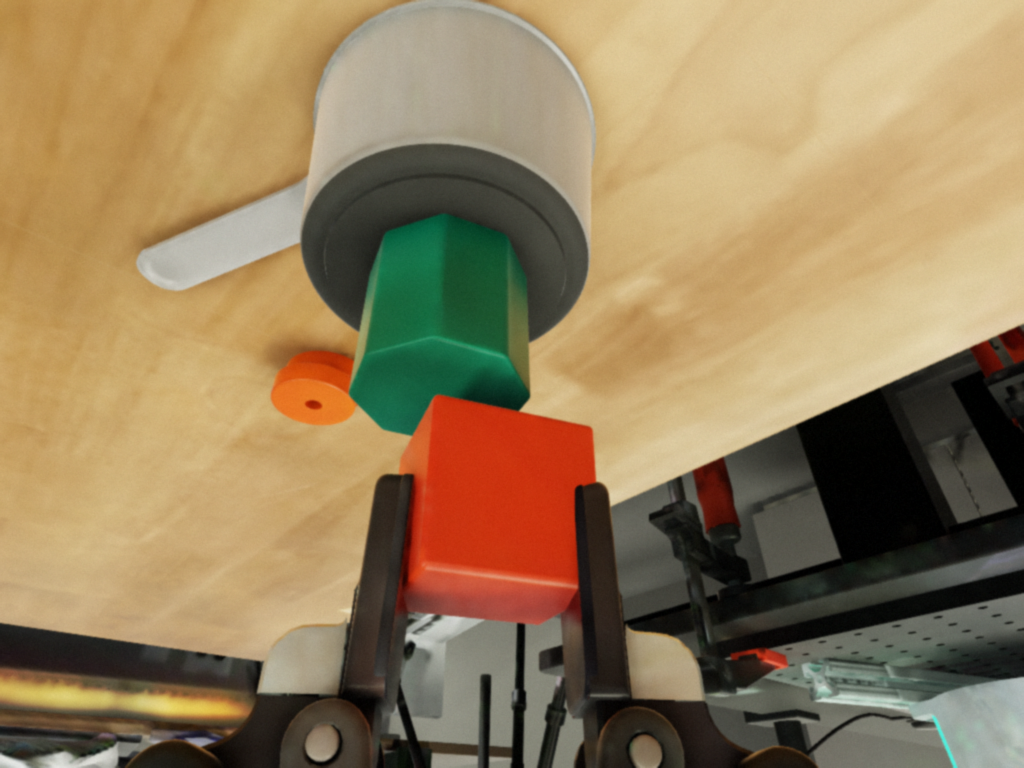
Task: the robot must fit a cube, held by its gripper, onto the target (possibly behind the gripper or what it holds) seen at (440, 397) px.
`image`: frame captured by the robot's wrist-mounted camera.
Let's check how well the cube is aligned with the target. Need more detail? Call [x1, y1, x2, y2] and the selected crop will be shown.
[290, 250, 780, 740]
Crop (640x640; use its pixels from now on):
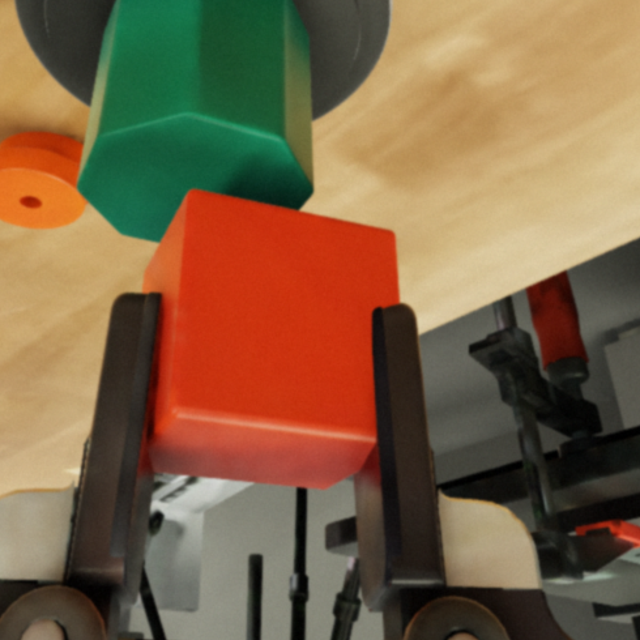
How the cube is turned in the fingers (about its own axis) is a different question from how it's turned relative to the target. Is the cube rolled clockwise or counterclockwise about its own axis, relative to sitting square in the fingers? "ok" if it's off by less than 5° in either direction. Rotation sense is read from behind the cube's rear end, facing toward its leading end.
Clockwise
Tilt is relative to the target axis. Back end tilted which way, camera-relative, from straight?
Away from the camera.
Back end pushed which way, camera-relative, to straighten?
Toward the camera.
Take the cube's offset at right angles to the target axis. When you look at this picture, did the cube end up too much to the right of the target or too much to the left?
right
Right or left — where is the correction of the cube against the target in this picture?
Left
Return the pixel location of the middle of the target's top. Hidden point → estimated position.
[196, 192]
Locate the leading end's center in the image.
[265, 249]
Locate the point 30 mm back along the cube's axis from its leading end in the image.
[260, 438]
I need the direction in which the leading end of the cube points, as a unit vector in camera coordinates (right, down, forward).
[0.01, -0.83, 0.56]
